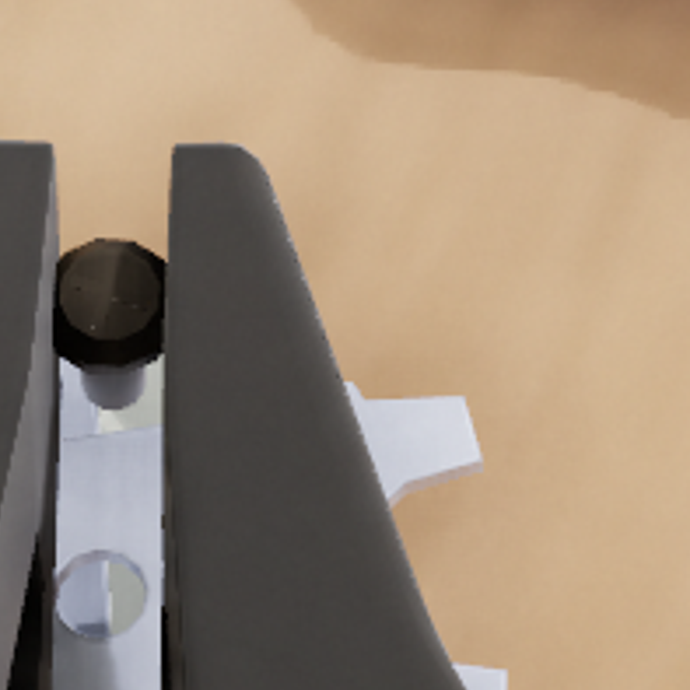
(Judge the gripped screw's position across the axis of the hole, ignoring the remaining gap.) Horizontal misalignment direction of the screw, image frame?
right
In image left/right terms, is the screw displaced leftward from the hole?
No
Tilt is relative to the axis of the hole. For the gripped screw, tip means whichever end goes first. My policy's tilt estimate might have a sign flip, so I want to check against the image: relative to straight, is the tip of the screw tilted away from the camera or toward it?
The tip is tilted away from the camera.
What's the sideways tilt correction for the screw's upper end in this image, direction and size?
Left, 3°
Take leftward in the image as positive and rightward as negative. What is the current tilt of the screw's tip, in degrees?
3°
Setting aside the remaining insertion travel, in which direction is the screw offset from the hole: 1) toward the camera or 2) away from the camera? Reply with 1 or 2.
2
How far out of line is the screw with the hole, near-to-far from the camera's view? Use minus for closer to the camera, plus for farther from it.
+4.1 mm
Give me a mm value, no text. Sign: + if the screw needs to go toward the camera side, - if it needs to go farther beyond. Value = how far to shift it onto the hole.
4.1
